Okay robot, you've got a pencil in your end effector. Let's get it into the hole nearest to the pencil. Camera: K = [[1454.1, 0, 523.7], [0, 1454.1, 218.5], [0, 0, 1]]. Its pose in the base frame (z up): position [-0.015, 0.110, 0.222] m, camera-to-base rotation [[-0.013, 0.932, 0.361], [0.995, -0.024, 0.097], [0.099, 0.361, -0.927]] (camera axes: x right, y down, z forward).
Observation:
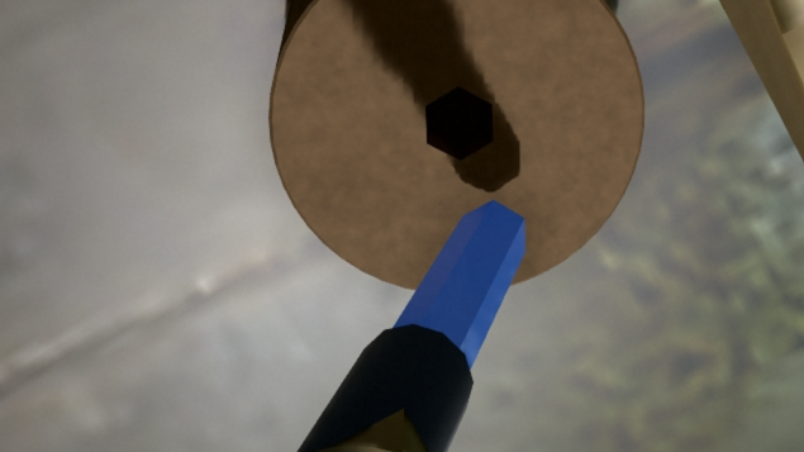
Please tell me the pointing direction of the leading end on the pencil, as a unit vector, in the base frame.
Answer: [0.04, 0.25, -0.97]
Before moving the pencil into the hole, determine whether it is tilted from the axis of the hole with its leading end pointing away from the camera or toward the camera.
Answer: Away
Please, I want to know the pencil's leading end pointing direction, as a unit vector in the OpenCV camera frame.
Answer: [0.16, -0.32, 0.94]
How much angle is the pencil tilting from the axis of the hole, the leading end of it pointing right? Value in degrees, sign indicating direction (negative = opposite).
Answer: 14
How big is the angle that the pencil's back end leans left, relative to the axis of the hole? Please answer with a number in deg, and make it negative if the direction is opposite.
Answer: 14
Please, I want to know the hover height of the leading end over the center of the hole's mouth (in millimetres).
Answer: 14.4 mm
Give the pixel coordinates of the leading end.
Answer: (494, 234)
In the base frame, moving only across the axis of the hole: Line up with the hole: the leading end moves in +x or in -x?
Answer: -x
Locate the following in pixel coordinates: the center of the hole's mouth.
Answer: (459, 124)
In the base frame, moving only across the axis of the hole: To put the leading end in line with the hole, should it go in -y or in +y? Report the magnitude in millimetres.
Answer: -y, 3.6 mm
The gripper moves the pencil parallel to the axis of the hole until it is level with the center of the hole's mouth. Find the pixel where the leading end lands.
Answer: (485, 195)
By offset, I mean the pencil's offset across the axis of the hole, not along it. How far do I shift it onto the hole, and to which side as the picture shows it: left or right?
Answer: 1.6 mm to the left
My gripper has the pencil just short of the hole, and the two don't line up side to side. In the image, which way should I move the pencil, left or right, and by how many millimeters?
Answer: Left, 1.6 mm
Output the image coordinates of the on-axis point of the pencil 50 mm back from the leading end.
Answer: (403, 400)
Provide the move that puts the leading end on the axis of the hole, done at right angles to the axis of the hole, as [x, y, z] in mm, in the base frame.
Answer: [-10.5, -3.6, 0.0]
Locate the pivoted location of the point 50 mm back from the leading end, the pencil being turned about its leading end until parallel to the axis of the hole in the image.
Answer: (534, 422)
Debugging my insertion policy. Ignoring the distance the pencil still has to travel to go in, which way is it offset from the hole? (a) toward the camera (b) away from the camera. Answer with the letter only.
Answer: b
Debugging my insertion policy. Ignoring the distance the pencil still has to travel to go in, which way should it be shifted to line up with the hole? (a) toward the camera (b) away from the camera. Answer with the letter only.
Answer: a
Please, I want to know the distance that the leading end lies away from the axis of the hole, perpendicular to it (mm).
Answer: 11.1 mm
